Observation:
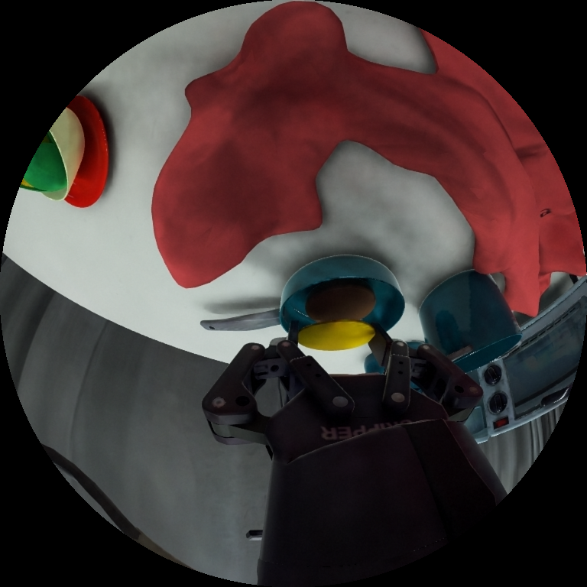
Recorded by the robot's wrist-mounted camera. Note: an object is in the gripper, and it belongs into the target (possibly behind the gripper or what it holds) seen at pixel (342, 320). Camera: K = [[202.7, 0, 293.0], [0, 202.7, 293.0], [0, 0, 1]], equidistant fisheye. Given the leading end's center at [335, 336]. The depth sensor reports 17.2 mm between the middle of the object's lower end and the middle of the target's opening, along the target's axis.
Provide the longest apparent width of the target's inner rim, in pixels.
123 px

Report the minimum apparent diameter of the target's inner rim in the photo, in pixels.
65 px

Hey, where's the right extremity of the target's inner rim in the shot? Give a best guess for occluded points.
[402, 312]

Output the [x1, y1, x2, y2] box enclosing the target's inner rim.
[281, 278, 403, 345]

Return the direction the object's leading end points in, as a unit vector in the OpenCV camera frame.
[0.04, -0.83, 0.55]

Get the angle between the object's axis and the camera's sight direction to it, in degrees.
68.8°

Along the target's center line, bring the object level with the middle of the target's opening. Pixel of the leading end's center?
[334, 318]

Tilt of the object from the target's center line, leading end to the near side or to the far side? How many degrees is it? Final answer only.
Near side, 4.5°

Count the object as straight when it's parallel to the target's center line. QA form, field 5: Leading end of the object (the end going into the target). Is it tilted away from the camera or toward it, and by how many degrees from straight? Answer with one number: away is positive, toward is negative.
-4.5°
